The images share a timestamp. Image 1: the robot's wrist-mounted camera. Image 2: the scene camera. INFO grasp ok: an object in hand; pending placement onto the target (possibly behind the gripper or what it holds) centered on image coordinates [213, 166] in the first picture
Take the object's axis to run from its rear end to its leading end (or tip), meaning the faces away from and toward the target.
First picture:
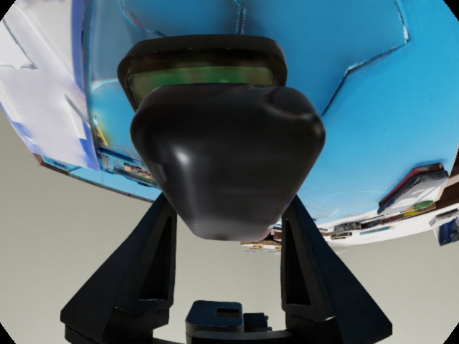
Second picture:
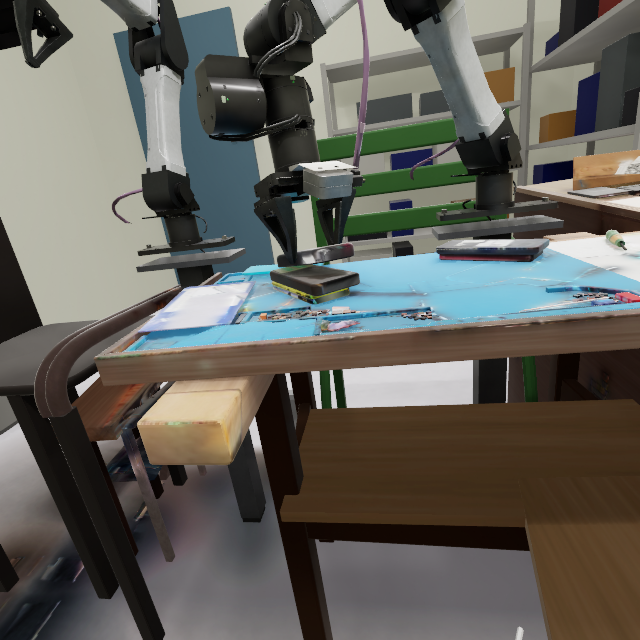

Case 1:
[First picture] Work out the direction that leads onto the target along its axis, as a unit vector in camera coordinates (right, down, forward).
[0.05, -0.89, 0.45]
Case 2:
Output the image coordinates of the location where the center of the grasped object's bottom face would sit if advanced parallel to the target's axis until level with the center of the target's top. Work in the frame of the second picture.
(314, 270)
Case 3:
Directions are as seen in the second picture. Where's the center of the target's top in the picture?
(309, 271)
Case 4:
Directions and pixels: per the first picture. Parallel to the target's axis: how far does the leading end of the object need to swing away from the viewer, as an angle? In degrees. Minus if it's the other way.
-8
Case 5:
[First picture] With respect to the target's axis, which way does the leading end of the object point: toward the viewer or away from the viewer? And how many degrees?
away, 8 degrees
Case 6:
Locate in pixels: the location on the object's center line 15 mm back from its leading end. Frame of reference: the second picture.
(311, 250)
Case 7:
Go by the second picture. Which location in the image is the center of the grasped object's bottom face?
(313, 262)
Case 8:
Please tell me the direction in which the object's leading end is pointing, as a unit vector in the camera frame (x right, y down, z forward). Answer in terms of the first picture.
[0.03, -0.82, 0.58]
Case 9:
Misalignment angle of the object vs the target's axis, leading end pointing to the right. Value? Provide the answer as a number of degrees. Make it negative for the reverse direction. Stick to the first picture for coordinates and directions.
-1
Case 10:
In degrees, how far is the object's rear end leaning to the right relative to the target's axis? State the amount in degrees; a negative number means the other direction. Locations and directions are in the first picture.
1
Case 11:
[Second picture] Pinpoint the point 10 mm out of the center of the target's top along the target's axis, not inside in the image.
(308, 263)
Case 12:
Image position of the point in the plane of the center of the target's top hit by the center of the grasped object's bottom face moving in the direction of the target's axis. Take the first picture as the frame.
(226, 167)
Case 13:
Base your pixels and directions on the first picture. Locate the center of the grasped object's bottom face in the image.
(225, 185)
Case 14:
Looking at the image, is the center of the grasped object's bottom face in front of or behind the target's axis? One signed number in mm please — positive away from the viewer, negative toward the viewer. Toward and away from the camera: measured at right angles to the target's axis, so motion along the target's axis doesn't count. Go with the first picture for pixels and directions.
-0.8
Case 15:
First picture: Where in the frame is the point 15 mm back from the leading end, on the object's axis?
(224, 210)
